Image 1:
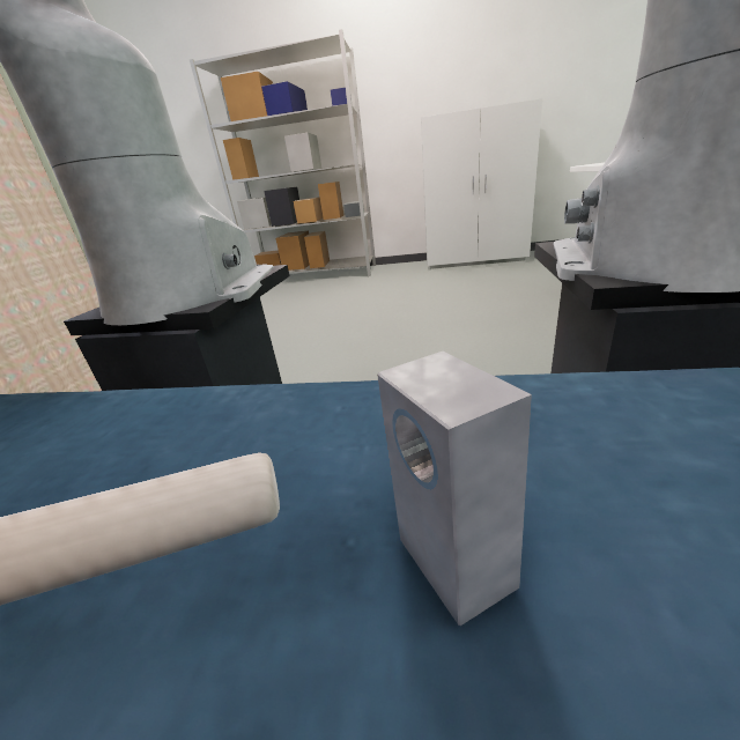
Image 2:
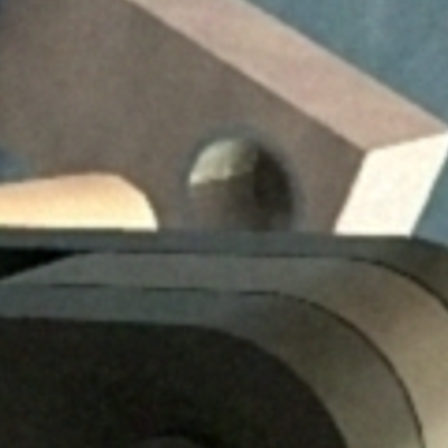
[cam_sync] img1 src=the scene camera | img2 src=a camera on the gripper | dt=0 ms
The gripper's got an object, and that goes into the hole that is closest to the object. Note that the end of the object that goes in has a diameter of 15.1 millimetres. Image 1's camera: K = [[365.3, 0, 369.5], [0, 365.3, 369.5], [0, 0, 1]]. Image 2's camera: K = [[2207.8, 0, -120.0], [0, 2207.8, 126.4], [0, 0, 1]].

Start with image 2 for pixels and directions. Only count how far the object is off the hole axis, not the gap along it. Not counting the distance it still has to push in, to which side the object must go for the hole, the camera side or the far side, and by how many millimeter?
To the far side, 4.5 mm.

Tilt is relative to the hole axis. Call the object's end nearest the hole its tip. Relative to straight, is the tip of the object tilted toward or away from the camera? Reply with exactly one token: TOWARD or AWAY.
AWAY

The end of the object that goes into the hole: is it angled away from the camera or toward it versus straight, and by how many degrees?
Away from the camera, 8°
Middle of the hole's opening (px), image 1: (413, 448)
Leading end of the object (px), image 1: (275, 483)
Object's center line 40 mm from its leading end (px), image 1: (59, 539)
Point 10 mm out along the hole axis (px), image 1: (376, 464)
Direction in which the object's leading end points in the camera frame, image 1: [0.95, -0.19, 0.24]
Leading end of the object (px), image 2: (111, 232)
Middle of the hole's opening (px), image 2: (240, 200)
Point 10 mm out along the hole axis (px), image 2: (194, 211)
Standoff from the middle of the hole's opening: 32.3 mm
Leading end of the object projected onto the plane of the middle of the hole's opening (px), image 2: (267, 194)
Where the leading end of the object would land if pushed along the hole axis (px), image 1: (405, 431)

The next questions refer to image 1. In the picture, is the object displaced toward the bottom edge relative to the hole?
No

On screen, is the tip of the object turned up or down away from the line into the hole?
down

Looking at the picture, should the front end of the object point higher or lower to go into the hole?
higher
